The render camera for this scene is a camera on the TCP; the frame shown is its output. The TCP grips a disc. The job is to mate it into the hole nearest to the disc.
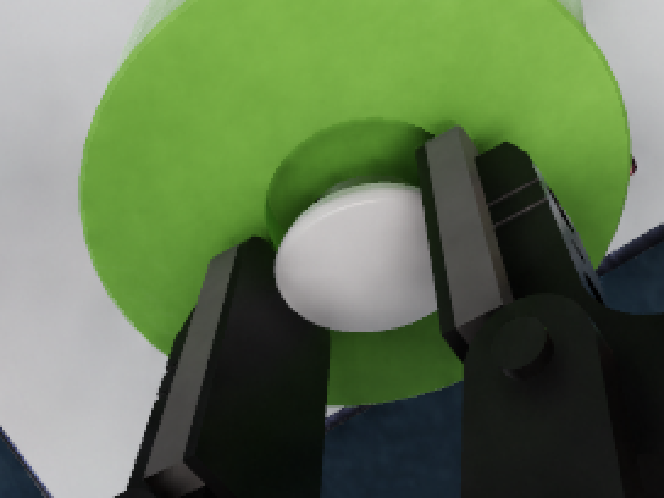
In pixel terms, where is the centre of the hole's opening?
(367, 206)
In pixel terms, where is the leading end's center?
(368, 221)
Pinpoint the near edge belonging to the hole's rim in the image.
(351, 120)
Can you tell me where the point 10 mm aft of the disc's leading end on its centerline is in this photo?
(377, 275)
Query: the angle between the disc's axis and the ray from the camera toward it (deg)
48
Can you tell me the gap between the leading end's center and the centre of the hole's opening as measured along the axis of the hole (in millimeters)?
3.7
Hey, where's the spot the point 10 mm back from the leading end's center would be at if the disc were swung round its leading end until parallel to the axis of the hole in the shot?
(377, 267)
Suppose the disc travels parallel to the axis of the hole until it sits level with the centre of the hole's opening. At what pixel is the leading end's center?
(366, 206)
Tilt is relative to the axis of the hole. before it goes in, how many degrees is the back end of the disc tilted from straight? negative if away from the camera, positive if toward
-9°
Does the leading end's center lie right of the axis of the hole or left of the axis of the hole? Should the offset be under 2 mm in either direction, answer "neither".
neither
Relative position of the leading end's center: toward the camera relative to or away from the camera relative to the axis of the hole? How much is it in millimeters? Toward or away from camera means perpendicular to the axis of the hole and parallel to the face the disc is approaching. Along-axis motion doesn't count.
0.1 mm toward
